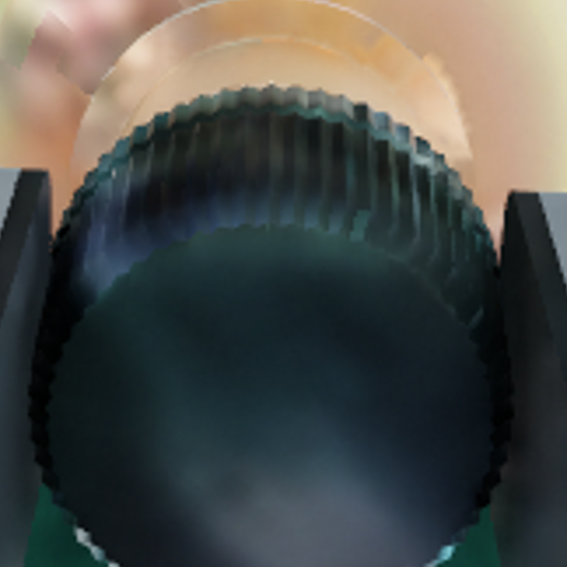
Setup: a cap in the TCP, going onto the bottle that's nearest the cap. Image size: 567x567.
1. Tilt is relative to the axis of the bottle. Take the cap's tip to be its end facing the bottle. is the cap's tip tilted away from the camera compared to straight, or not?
no
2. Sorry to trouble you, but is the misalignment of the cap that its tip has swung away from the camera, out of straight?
No
